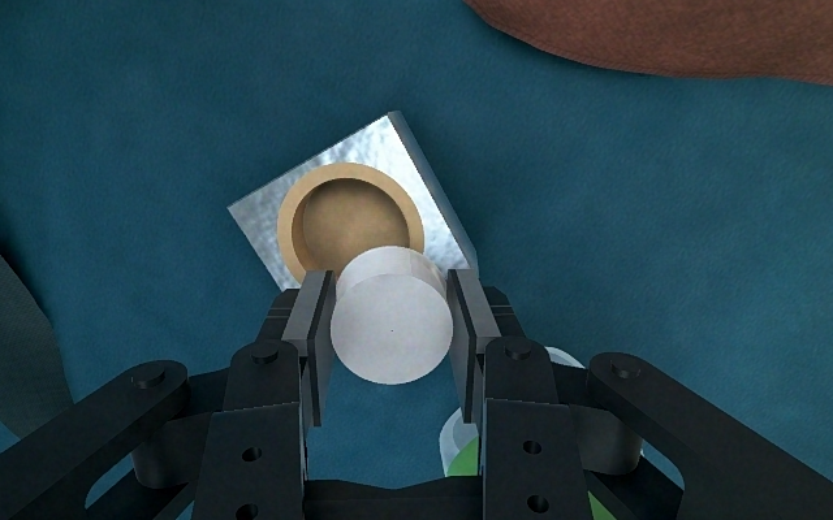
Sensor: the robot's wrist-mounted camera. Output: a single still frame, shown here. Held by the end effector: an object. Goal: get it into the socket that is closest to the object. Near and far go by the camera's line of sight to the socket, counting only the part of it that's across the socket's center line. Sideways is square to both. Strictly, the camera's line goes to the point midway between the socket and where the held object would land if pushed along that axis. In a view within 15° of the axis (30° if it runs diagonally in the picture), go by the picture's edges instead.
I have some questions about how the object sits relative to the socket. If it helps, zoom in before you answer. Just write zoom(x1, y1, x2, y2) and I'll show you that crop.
zoom(150, 70, 590, 510)
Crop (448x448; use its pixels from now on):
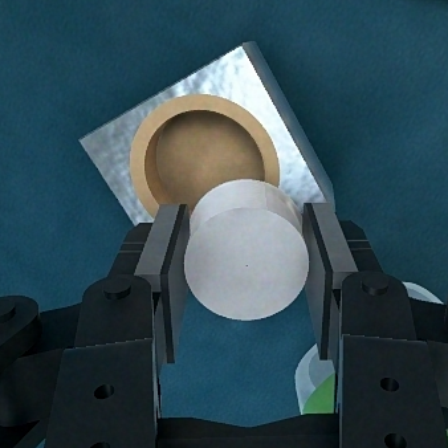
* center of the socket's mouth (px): [204, 171]
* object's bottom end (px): [247, 236]
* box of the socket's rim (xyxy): [144, 110, 264, 229]
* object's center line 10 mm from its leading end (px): [246, 251]
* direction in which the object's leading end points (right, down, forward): [-0.04, -0.31, 0.95]
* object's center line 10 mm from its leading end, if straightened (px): [242, 250]
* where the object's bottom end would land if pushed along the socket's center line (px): [248, 232]
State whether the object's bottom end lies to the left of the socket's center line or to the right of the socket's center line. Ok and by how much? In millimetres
18 mm right
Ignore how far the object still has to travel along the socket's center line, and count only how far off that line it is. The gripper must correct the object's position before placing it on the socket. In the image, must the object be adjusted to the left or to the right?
To the left
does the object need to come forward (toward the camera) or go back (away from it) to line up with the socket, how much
forward, 10 mm
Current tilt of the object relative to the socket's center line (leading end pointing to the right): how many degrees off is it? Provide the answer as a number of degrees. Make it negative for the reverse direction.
-6
